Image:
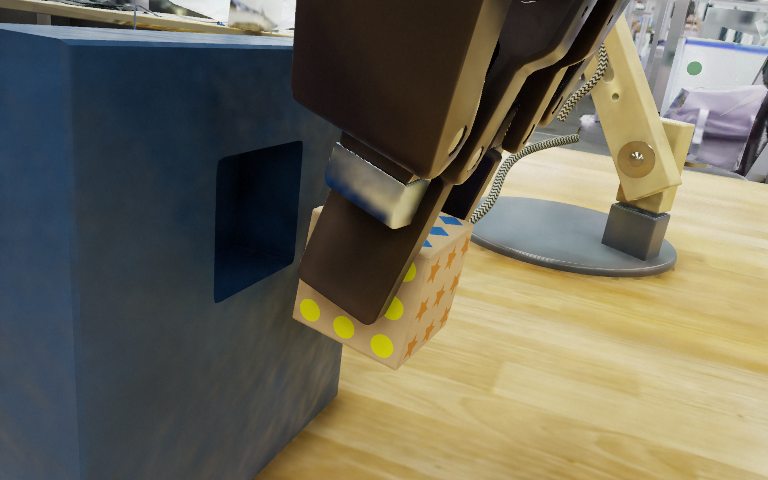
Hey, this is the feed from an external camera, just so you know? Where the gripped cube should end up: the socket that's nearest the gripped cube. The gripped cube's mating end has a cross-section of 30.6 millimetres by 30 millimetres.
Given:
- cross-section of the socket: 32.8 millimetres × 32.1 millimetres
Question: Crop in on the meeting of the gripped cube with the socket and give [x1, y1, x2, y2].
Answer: [110, 110, 480, 480]
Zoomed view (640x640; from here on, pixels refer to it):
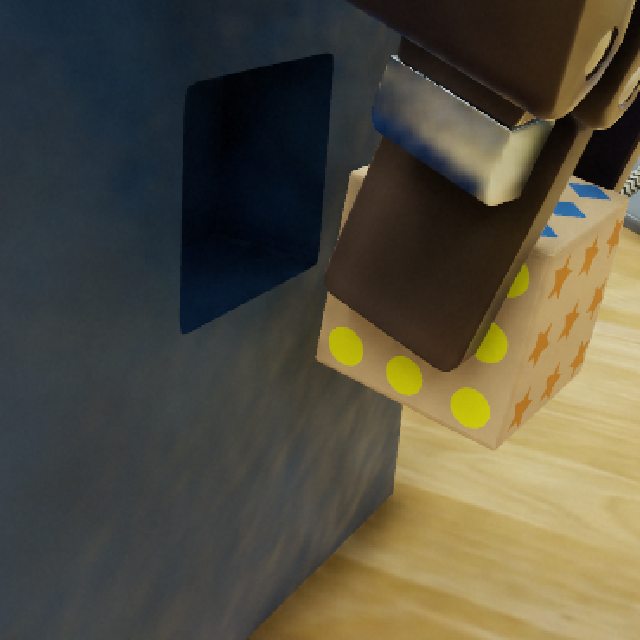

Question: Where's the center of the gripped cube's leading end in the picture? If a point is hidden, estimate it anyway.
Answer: (384, 237)

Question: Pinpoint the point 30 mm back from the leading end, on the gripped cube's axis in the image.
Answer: (564, 319)

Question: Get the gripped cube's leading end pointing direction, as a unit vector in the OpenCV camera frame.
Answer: [-0.85, -0.37, 0.36]

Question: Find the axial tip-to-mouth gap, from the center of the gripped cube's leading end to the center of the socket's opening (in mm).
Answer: 8.9 mm

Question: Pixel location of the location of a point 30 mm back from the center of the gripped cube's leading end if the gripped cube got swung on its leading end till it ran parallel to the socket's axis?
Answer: (575, 290)

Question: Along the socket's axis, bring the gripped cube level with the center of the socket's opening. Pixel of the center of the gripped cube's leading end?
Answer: (331, 223)

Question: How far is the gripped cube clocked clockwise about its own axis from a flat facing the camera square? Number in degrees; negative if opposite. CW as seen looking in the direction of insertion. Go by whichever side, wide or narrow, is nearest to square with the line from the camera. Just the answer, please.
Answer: -27

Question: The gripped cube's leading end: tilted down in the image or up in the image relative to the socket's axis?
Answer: up

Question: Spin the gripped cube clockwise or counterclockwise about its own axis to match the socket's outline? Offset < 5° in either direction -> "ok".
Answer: ok

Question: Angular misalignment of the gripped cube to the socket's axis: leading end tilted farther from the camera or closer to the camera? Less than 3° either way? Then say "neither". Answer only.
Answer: neither

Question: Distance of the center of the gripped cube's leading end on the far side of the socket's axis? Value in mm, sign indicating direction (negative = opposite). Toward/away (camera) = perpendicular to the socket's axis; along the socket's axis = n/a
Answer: 21.9

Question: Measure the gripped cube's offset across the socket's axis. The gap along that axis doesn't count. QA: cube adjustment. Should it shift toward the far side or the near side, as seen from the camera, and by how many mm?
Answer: Near side, 21.9 mm

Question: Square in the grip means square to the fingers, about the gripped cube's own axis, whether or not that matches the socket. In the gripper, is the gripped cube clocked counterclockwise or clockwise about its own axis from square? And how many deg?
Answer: 0°
